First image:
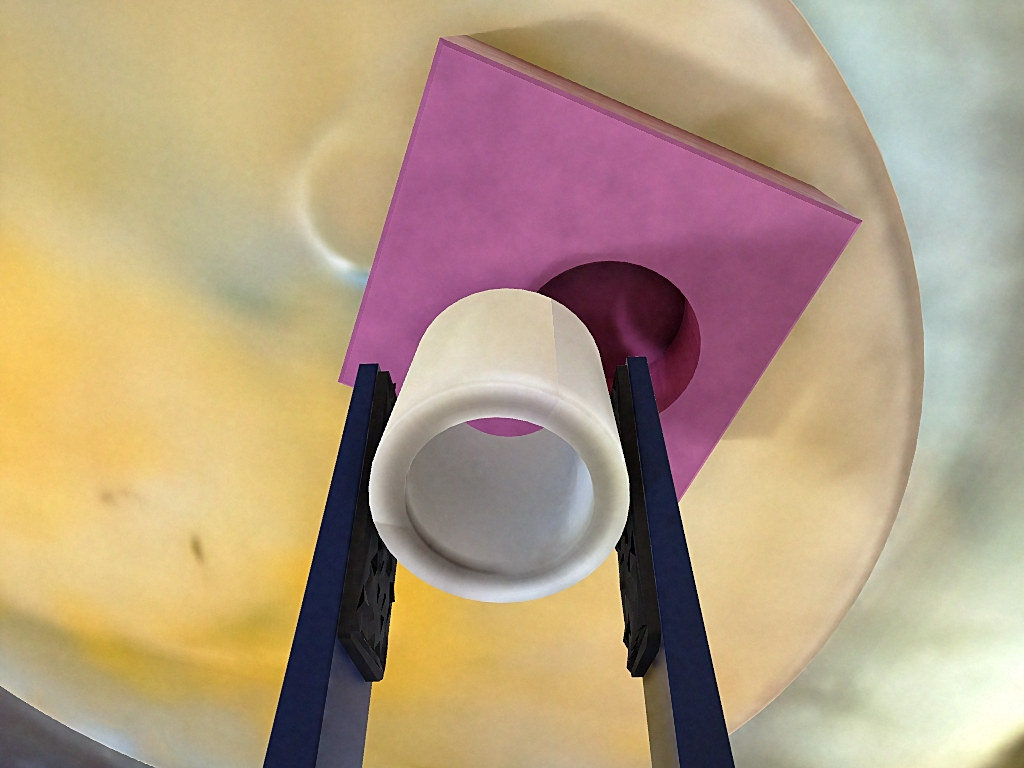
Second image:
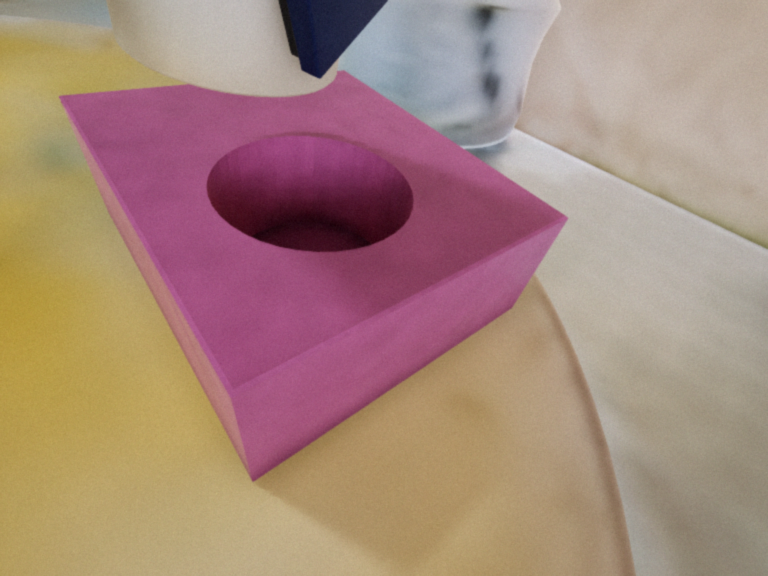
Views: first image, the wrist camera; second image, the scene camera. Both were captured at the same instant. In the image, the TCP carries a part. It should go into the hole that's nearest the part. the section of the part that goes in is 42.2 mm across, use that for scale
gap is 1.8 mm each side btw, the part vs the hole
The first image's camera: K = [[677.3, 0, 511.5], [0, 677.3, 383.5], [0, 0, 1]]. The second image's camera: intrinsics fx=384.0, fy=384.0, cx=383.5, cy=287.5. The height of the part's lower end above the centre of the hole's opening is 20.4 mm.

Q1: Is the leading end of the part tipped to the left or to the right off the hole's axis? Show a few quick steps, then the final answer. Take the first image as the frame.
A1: Leading end at [507, 377]
30 mm back along its center line: [502, 446]
If it were straight, that would be at [492, 451]
The difference has a component of 10.3 px to the right
At about 5.39 px/mm, that's 10.3 / 5.39 = 1.9 mm
Its rear end leans asin(1.9 / 30) = 4° that way, so its leading end points to the left
Answer: Left

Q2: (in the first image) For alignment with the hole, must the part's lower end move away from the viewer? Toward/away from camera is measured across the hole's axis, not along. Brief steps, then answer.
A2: The first image: leading end at [507, 377], hole at [606, 350]
The second image: leading end at [235, 52], hole at [315, 184]
Let g be the gap along the axis, d the offset away from the first image's camera, and s the offset to the right in the first image
s ≈ -22.7 mm
In the first image it looks 4.3 mm out along the axis: 0.43 g + 0.89 d + 0.14 s = 4.3
In the second image it looks 25.0 mm out along the axis: 0.84 g - 0.43 d - 0.32 s = 25.0
Solving: g = 20.4 mm, d = -1.4 mm
Answer: Yes

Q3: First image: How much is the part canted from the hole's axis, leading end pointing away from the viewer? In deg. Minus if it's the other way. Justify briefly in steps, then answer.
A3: Leading end at [507, 377]
30 mm back along its center line: [502, 446]
If it were straight, that would be at [492, 451]
The difference has a component of 6.1 px toward the viewer
At about 4.52 px/mm, that's 6.1 / 4.52 = 1.3 mm
Its rear end leans asin(1.3 / 30) = 2° that way, so its leading end points away from the viewer
Answer: 2
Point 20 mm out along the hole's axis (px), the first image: [609, 388]
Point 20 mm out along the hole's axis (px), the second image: [319, 93]
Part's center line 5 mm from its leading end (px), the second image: [234, 25]
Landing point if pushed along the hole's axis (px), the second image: [245, 145]
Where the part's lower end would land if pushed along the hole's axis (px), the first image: [515, 340]

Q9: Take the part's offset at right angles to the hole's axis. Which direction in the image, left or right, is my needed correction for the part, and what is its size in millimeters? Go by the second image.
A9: Right, 15.9 mm

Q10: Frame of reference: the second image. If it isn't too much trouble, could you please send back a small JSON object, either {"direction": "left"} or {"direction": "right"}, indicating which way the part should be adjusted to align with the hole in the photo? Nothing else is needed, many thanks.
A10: {"direction": "right"}
